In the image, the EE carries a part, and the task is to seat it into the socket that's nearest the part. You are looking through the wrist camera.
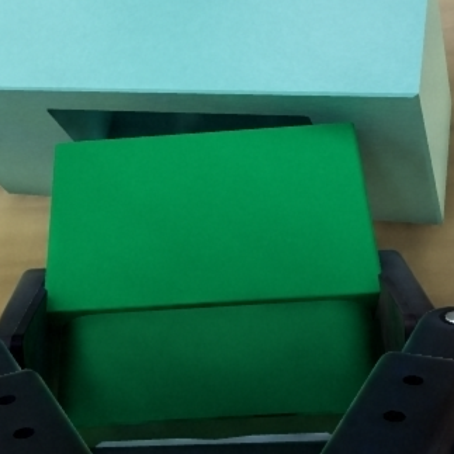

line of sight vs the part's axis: 58°
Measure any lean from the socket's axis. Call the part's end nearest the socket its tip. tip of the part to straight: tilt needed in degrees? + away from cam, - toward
-10°
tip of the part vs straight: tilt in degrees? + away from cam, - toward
+10°
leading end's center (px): x=207, y=171
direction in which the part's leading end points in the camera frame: [-0.02, -0.79, 0.61]
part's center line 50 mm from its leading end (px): x=219, y=396
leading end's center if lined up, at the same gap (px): x=181, y=186
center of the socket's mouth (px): x=190, y=145
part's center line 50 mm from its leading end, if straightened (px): x=158, y=400
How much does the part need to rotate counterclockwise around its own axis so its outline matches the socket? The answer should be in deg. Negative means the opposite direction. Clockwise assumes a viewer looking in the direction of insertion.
+13
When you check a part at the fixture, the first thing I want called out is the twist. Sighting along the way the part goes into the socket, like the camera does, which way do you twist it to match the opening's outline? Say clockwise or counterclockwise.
counterclockwise
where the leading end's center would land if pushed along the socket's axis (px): x=216, y=129
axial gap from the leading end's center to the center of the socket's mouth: 11 mm
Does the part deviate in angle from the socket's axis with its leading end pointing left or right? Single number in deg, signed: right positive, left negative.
-13
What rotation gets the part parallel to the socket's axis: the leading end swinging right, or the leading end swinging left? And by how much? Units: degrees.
right, 13°
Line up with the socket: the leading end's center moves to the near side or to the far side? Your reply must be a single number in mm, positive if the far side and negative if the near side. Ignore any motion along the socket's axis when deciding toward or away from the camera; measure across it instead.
+12
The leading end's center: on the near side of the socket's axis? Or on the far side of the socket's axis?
near side
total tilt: 16°
